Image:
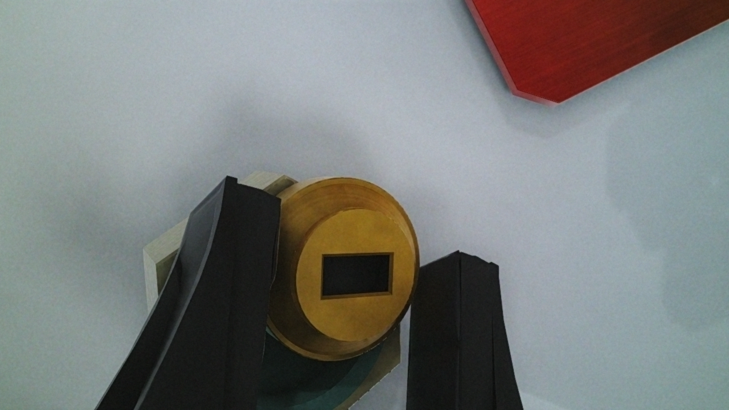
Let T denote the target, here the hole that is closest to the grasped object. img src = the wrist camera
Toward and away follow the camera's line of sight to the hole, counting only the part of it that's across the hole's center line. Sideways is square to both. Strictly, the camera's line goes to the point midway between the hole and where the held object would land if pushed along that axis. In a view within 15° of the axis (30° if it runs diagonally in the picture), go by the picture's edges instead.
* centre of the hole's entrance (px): (292, 318)
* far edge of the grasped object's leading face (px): (389, 303)
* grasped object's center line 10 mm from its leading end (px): (344, 270)
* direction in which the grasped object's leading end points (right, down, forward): [-0.47, -0.06, 0.88]
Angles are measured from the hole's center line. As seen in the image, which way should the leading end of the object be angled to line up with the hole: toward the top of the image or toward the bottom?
top
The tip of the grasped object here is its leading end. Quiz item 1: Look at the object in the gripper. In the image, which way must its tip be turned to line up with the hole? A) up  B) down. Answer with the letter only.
A
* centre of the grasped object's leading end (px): (326, 263)
